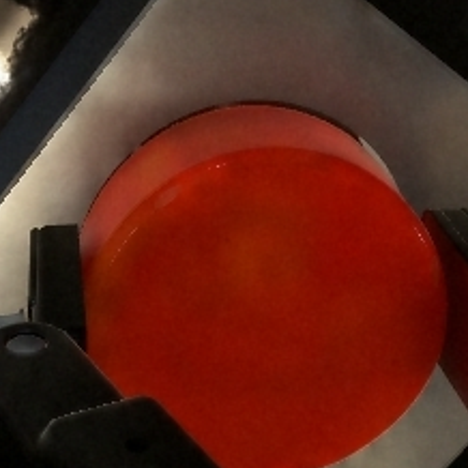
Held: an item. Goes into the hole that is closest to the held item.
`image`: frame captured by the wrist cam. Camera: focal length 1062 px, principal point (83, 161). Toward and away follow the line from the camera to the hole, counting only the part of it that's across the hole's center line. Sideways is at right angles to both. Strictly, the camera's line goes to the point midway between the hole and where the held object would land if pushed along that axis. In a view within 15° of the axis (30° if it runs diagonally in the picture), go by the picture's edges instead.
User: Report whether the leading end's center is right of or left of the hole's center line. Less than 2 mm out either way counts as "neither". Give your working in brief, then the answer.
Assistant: Leading end at (239, 266), hole at (241, 263)
Gap along the axis ≈ 1.8 mm
Pushed straight in, it lands at (237, 261)
Its miss has a component of 2.9 px left
Scale that way ≈ 5.93 px/mm
Offset = 2.9 / 5.93 = 0.5 mm
=> neither

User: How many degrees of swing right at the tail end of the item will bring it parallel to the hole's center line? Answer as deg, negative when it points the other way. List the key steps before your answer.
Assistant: Leading end at (239, 266)
20 mm back along its center line: (261, 322)
If it were straight, that would be at (266, 321)
The difference has a component of 4.2 px left
At about 6.7 px/mm, that's 4.2 / 6.7 = 0.6 mm
Its tail end leans asin(0.6 / 20) = 2° that way, so its leading end points right
=> 2

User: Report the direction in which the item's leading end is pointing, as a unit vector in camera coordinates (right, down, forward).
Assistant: [-0.03, -0.32, 0.95]

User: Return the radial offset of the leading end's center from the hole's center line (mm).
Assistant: 0.8
